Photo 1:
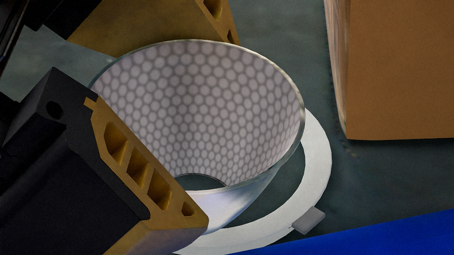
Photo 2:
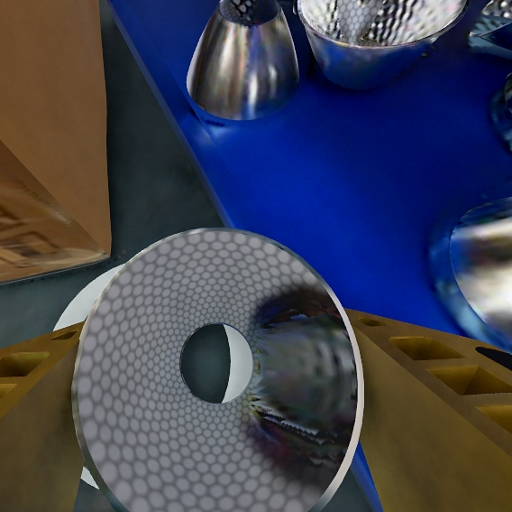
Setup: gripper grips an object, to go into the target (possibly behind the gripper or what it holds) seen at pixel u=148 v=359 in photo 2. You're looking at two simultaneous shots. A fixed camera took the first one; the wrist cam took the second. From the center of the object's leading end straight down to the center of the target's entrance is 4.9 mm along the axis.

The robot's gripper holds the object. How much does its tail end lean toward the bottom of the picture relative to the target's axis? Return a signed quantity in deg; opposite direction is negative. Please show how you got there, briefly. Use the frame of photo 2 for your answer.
Leading end at (216, 361)
30 mm back along its center line: (216, 357)
If it were straight, that would be at (217, 362)
The difference has a component of 5.7 px toward the top of the picture
At about 3.57 px/mm, that's 5.7 / 3.57 = 1.6 mm
Its tail end leans asin(1.6 / 30) = 3° that way, so its leading end points toward the bottom of the picture
So: -3
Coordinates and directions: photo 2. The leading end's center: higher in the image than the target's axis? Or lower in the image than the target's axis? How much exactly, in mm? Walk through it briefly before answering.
Leading end at (216, 361), target at (148, 359)
Gap along the axis ≈ 4.9 mm
Pushed straight in, it lands at (216, 361)
Its miss has a component of 2.0 px toward the bottom of the picture
Scale that way ≈ 2.64 px/mm
Offset = 2.0 / 2.64 = 0.8 mm
So: lower, 0.8 mm
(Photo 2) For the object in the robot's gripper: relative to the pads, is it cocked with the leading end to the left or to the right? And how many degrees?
left, 1 degree
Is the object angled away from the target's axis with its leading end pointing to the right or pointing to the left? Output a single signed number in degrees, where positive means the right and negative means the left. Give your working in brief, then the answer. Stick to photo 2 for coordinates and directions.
Leading end at (216, 361)
30 mm back along its center line: (216, 357)
If it were straight, that would be at (217, 362)
The difference has a component of 0.0 px to the left
At about 3.22 px/mm, that's 0.0 / 3.22 = 0.0 mm
Its tail end leans asin(0.0 / 30) = 0° that way
So: 0
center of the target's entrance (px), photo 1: (212, 157)
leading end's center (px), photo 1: (192, 203)
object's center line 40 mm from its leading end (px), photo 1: (192, 122)
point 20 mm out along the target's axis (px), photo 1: (209, 118)
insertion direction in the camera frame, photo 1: [0.04, 0.73, 0.69]
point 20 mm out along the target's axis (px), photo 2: (136, 359)
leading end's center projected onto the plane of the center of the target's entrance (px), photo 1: (193, 212)
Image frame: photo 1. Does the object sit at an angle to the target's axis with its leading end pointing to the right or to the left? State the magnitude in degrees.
left, 3 degrees
